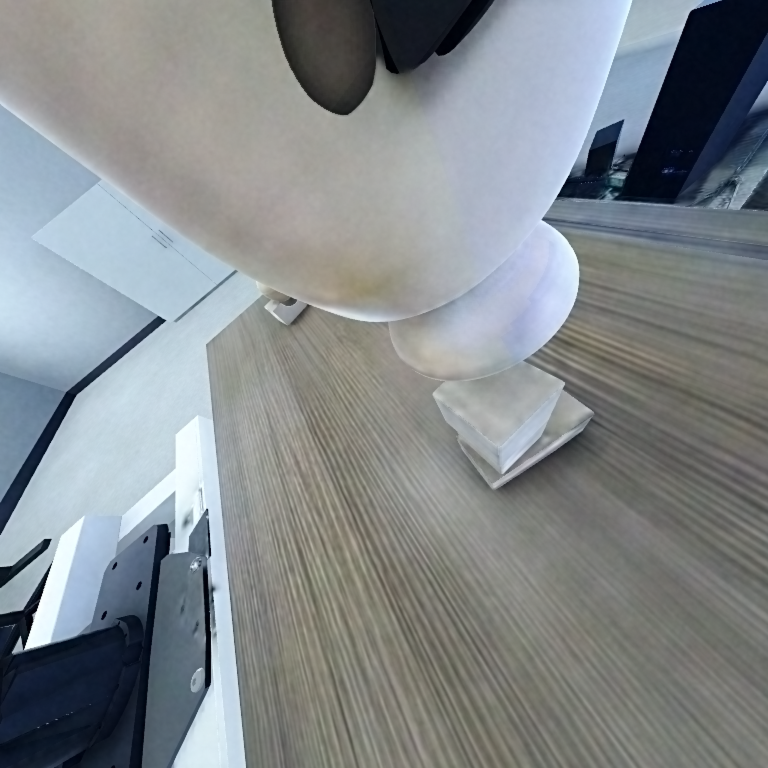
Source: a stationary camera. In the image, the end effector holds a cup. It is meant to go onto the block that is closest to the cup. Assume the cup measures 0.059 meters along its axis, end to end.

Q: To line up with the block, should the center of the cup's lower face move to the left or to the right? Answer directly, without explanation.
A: Right
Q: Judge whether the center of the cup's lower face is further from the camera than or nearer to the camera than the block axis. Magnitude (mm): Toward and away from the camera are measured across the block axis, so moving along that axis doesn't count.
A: 5.6 mm further
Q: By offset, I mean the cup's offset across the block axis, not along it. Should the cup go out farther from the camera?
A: No
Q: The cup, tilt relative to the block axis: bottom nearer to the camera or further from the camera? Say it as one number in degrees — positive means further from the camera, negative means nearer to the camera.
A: 7.1
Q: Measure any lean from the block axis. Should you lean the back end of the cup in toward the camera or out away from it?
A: away
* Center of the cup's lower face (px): [466, 305]
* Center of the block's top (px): [491, 387]
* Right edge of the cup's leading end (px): [576, 265]
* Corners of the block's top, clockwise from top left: [430, 393], [485, 340], [567, 381], [499, 450]
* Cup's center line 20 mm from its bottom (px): [430, 237]
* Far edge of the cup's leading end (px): [460, 247]
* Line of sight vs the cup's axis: 42.5°
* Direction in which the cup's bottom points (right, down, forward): [0.59, 0.34, 0.73]
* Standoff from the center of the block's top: 33.2 mm
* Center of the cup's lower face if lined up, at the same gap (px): [488, 318]
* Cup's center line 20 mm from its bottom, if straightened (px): [454, 217]
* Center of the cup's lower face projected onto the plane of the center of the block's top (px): [476, 375]
